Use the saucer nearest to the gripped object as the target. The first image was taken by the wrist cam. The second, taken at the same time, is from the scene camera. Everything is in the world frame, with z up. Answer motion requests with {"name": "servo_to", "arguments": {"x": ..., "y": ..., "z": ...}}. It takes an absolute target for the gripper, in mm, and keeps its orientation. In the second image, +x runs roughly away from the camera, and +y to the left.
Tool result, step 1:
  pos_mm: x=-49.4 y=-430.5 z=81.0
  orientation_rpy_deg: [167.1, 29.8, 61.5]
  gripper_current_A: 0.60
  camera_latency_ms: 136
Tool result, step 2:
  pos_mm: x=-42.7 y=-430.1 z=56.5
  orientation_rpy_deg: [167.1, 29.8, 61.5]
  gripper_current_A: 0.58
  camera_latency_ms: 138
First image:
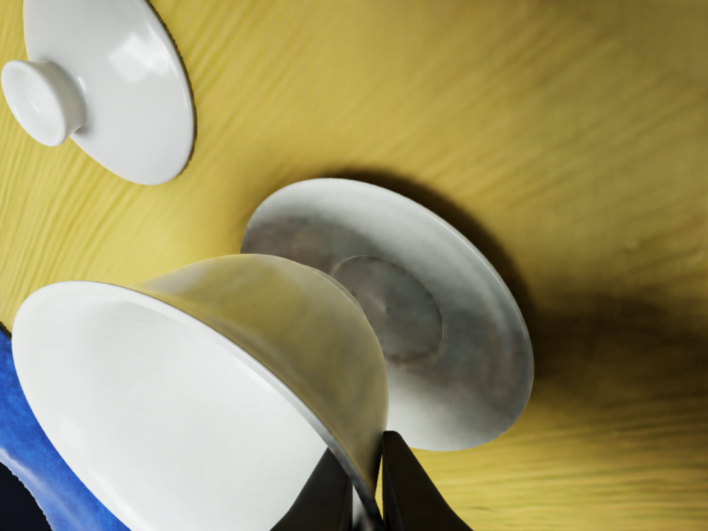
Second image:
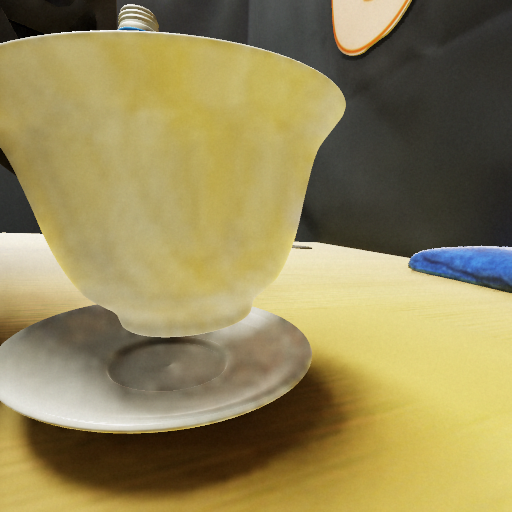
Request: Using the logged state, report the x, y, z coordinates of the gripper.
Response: x=-42.7 y=-430.1 z=56.5
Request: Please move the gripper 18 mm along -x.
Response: {"name": "servo_to", "arguments": {"x": -60.7, "y": -430.1, "z": 56.5}}
